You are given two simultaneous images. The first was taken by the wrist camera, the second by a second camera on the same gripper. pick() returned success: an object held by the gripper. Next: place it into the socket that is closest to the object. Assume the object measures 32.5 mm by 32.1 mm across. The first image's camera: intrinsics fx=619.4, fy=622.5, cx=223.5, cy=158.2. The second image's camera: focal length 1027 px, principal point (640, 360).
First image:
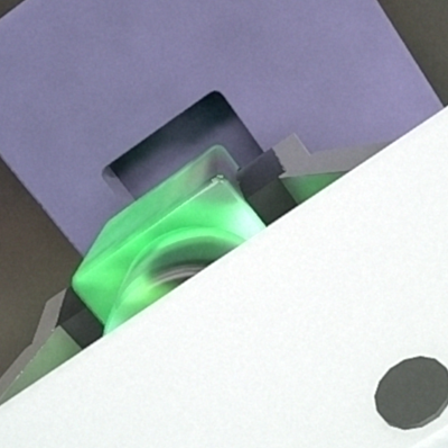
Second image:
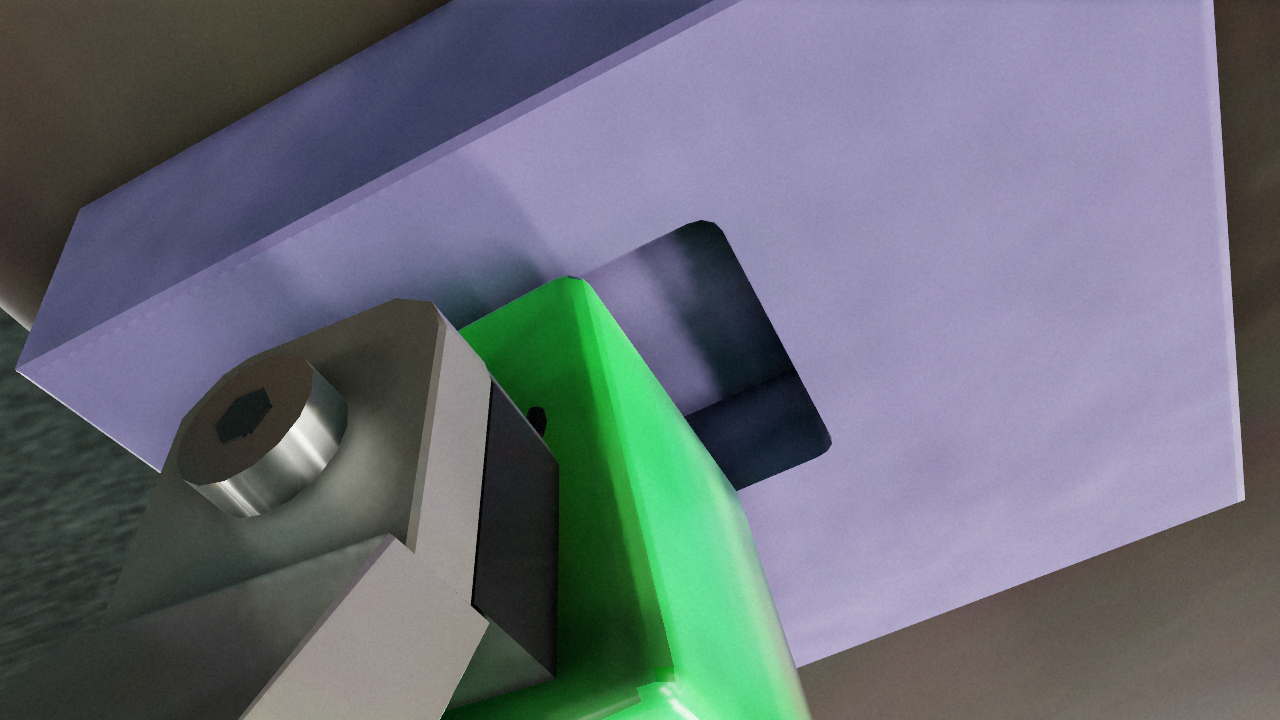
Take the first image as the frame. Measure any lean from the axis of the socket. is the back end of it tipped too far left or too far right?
left
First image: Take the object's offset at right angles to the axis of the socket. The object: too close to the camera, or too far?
Too far
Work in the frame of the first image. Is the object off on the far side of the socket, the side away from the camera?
Yes
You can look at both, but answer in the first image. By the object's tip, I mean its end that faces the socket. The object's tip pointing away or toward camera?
away
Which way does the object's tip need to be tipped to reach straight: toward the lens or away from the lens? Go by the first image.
Toward the lens, by 1.6°.
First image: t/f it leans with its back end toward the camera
true
